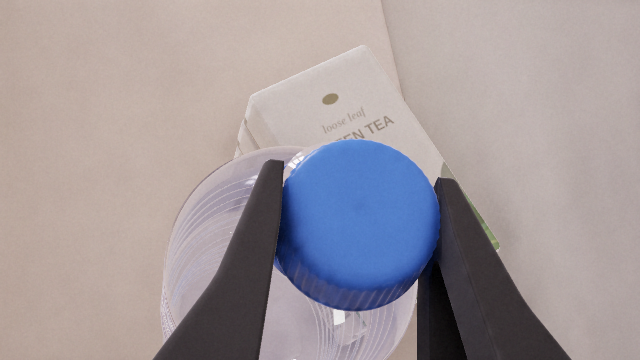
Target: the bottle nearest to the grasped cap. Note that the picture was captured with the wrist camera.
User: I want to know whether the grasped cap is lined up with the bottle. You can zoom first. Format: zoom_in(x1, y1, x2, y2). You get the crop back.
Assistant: zoom_in(180, 40, 500, 360)
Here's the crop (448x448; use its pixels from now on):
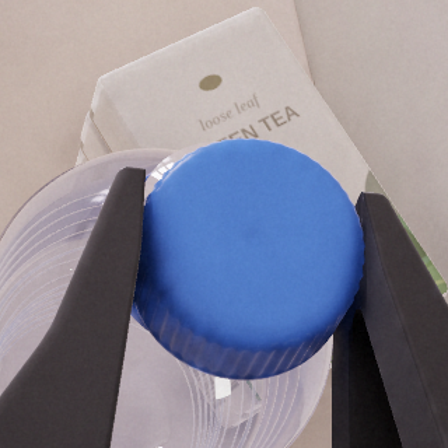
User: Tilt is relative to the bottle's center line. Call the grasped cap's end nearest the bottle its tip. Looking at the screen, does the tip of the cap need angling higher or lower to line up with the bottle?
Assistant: Higher
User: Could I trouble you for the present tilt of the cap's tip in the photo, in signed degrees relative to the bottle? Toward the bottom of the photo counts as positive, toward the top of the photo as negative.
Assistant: +3°
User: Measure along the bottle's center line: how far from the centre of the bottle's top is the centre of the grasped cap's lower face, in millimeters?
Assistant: 5.8 mm
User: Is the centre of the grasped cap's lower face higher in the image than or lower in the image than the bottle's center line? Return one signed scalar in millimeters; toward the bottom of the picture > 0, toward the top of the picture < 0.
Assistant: 9.0
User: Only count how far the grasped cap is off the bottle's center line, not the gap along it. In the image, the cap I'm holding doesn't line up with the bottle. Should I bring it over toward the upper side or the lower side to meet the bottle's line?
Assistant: upper
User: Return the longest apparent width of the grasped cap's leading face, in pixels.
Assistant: 221 px
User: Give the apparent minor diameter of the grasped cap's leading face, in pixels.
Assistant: 204 px
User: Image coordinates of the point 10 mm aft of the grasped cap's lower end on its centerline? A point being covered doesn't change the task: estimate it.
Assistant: (251, 245)
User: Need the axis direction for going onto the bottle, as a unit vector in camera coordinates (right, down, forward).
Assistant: [-0.20, 0.36, 0.91]
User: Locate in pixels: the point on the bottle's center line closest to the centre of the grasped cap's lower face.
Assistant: (234, 209)
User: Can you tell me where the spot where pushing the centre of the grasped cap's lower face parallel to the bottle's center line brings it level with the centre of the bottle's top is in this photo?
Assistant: (228, 284)
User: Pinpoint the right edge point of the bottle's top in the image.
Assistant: (311, 230)
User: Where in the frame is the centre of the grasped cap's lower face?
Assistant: (238, 272)
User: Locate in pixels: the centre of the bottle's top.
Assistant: (224, 224)
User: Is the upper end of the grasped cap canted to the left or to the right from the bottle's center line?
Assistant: Left
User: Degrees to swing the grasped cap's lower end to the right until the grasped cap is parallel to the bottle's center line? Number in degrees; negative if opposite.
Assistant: -5
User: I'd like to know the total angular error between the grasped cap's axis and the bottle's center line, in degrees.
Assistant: 6°
